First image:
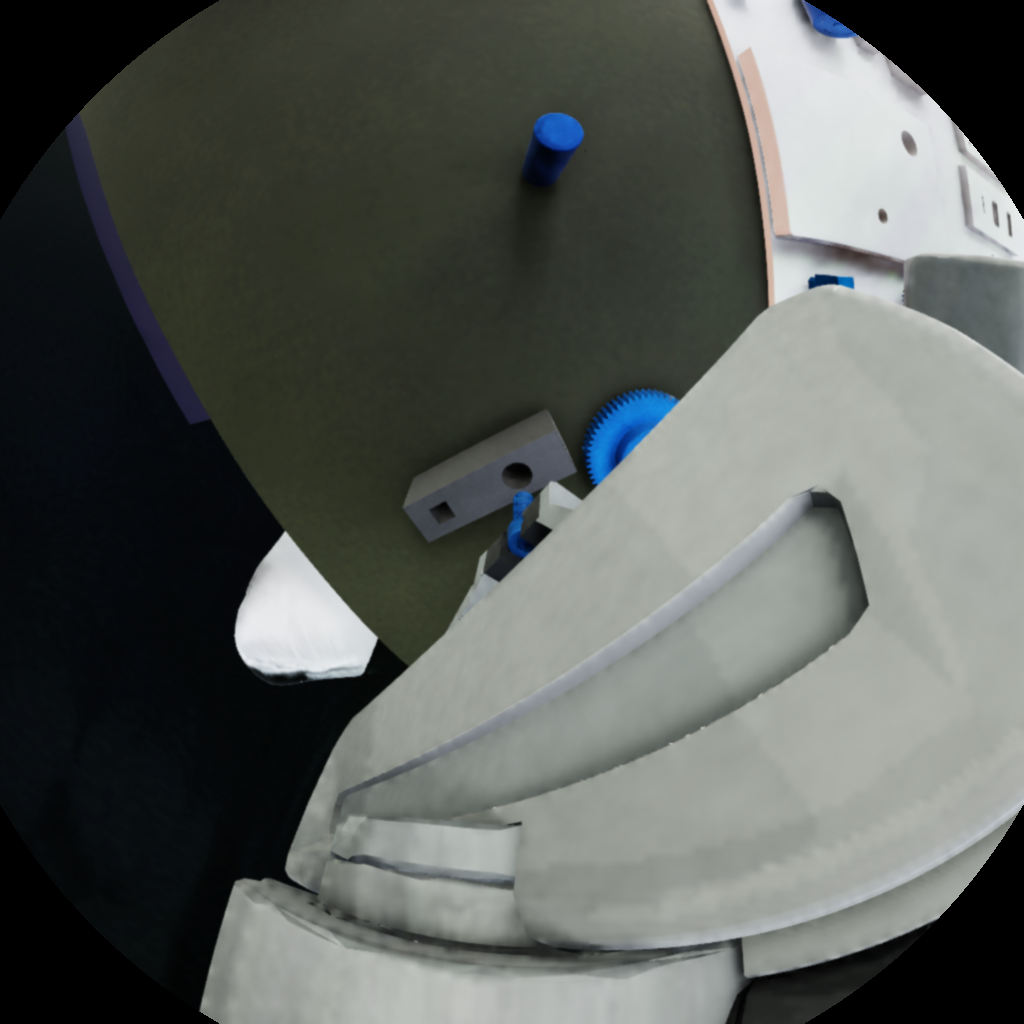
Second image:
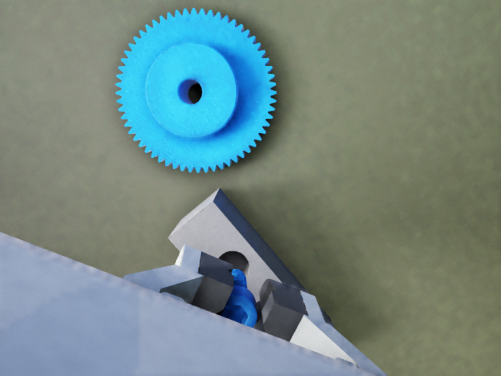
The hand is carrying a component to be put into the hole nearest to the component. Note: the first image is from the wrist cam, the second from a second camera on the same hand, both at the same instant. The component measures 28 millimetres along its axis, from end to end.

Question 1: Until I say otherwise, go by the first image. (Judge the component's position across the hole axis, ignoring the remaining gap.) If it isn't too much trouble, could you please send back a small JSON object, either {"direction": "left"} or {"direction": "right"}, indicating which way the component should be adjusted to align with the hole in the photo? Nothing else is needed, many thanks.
{"direction": "left"}
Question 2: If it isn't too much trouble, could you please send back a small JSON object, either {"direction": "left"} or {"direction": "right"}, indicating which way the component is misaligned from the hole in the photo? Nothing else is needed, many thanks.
{"direction": "right"}
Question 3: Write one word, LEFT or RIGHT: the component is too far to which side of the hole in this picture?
RIGHT
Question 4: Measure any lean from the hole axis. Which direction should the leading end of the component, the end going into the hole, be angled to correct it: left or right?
left
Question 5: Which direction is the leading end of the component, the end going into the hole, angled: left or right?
right
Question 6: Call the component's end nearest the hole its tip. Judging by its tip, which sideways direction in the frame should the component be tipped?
Left
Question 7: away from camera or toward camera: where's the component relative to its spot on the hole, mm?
away from camera, 2 mm
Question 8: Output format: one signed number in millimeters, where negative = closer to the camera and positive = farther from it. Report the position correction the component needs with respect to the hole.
-2
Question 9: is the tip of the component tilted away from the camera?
no
